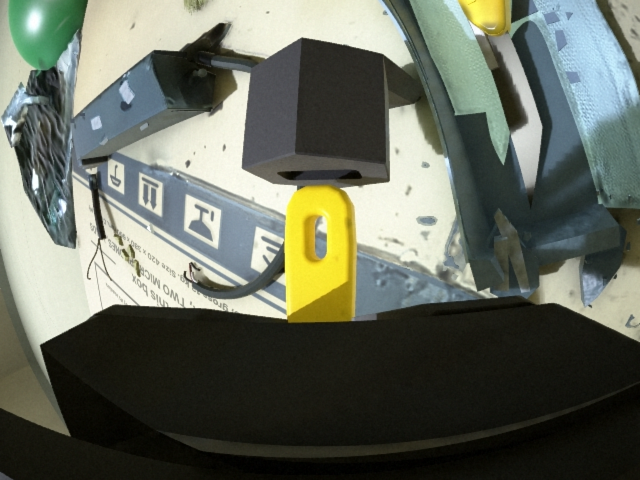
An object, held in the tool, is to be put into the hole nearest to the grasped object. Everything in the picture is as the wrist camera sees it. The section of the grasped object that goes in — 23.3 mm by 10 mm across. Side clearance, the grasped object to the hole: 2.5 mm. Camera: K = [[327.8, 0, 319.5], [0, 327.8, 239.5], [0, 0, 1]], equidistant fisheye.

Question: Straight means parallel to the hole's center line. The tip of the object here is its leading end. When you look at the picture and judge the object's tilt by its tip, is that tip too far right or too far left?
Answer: The tip is too far left.
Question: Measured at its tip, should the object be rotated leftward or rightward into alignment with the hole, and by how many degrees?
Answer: Rightward, 2°
